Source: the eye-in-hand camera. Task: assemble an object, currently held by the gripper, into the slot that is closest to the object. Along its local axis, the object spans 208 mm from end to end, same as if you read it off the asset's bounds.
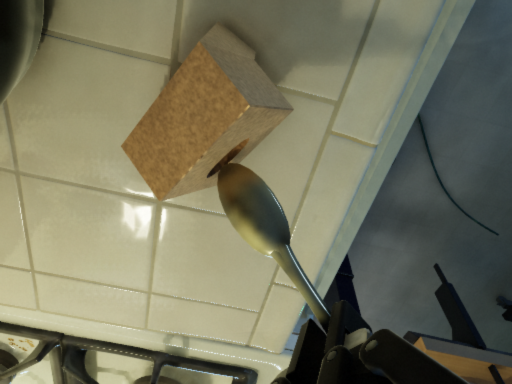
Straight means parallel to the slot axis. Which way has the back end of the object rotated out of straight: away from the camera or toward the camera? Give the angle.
Toward the camera, 5.2°

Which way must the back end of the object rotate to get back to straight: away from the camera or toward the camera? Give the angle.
Away from the camera, 5.2°

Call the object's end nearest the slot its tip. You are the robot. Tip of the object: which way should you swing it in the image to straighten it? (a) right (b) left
b

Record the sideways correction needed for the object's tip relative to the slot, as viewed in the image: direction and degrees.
Left, 2.5°

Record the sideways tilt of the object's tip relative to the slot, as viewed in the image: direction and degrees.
Right, 2.5°

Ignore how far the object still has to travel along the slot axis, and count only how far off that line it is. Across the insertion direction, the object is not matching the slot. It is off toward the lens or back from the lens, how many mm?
Back from the lens, 5.7 mm.

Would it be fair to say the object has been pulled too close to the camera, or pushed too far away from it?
pushed

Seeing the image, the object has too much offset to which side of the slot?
The left

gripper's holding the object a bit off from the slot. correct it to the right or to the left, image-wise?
to the right
